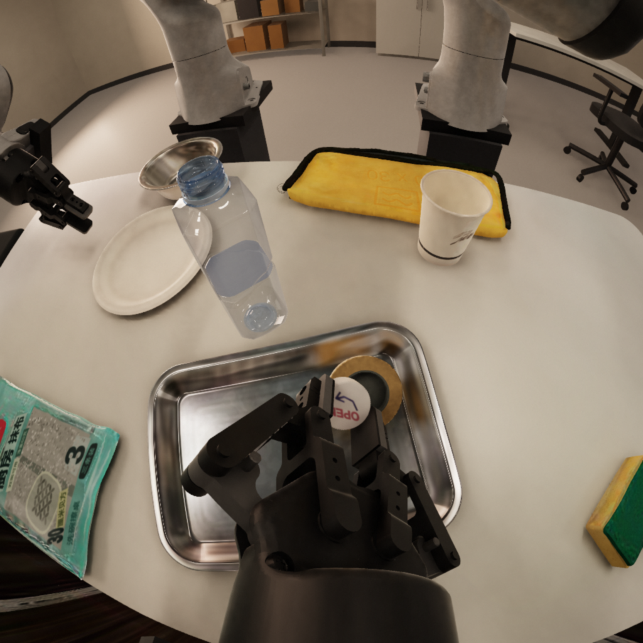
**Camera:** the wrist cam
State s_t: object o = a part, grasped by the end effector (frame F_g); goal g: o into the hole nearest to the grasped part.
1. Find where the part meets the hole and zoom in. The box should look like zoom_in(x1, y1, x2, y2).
zoom_in(250, 300, 440, 490)
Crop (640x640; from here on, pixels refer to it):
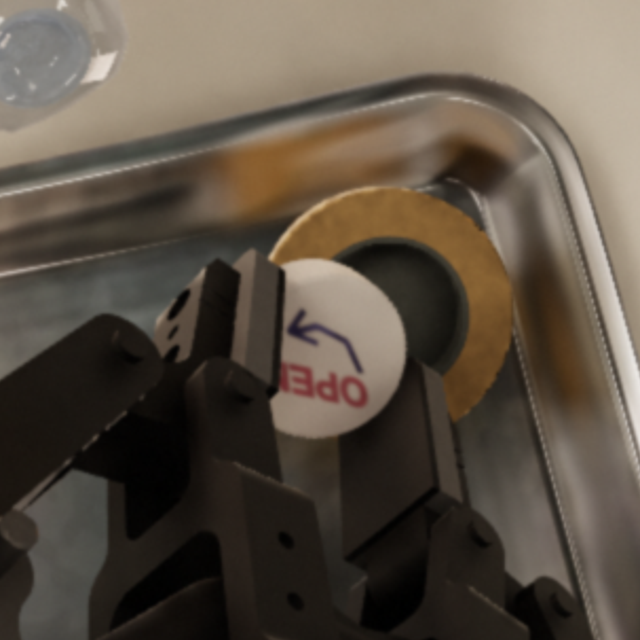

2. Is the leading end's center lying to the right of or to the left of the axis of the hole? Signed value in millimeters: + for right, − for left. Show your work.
Leading end at (306, 341), hole at (387, 319)
Gap along the axis ≈ 34.3 mm
Pushed straight in, it lands at (300, 313)
Its miss has a component of 86.4 px left
Scale that way ≈ 4.56 px/mm
Offset = 86.4 / 4.56 = 18.9 mm
Answer: -18.9

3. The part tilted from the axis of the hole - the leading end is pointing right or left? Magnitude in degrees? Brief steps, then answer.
Leading end at (306, 341)
10 mm back along its center line: (321, 356)
If it were straight, that would be at (308, 351)
The difference has a component of 12.9 px right
At about 5.58 px/mm, that's 12.9 / 5.58 = 2.3 mm
Its rear end leans asin(2.3 / 10) = 13° that way, so its leading end points left
Answer: left, 13 deg

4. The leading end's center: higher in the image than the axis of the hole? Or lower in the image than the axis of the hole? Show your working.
Leading end at (306, 341), hole at (387, 319)
Gap along the axis ≈ 34.3 mm
Pushed straight in, it lands at (300, 313)
Its miss has a component of 6.6 px toward the top of the picture
Scale that way ≈ 4.5 px/mm
Offset = 6.6 / 4.5 = 1.5 mm
Answer: higher
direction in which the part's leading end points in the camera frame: [-0.21, -0.05, 0.98]
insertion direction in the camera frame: [0.02, 0.06, 1.00]
